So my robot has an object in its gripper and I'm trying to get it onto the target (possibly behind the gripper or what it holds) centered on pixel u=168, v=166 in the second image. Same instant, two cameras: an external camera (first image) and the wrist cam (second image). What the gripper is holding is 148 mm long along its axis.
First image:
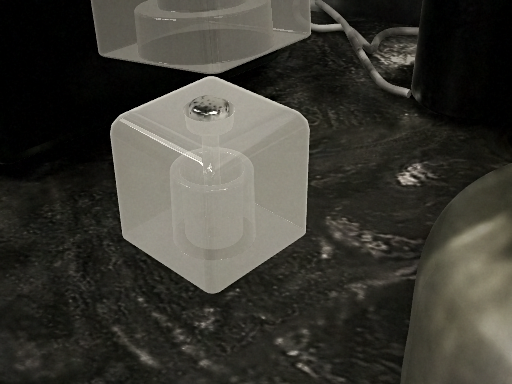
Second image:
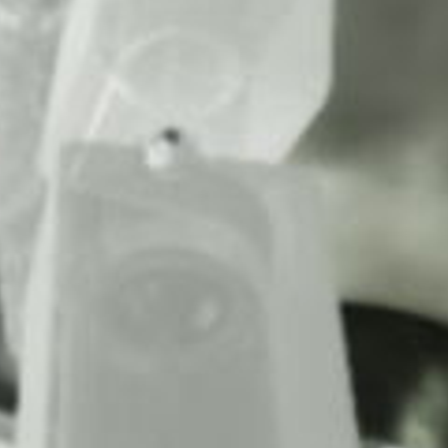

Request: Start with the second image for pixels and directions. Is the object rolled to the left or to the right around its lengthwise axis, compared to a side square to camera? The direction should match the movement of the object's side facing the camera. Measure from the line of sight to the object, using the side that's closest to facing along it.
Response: right
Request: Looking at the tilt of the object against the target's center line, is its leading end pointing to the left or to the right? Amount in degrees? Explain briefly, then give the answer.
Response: Leading end at (160, 240)
30 mm back along its center line: (164, 365)
If it were straight, that would be at (144, 375)
The difference has a component of 18.1 px to the right
At about 5.68 px/mm, that's 18.1 / 5.68 = 3.2 mm
Its back end leans asin(3.2 / 30) = 6° that way, so its leading end points to the left
So: left, 6 degrees
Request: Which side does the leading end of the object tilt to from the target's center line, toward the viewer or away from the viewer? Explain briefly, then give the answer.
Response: Leading end at (160, 240)
30 mm back along its center line: (164, 365)
If it were straight, that would be at (144, 375)
The difference has a component of 10.0 px toward the viewer
At about 2.71 px/mm, that's 10.0 / 2.71 = 3.7 mm
Its back end leans asin(3.7 / 30) = 7° that way, so its leading end points away from the viewer
So: away
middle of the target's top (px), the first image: (208, 100)
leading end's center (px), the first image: (206, 45)
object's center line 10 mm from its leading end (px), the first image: (203, 12)
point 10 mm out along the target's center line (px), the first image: (207, 71)
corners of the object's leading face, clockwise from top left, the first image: (94, 56), (199, 21), (315, 35), (215, 76)
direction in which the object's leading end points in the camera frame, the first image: [0.06, 0.91, 0.42]
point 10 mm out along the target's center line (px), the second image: (164, 206)
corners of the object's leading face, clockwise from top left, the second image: (60, 134), (325, 166), (244, 328), (23, 301)
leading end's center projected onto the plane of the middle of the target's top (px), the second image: (169, 166)
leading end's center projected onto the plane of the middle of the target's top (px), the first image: (208, 100)
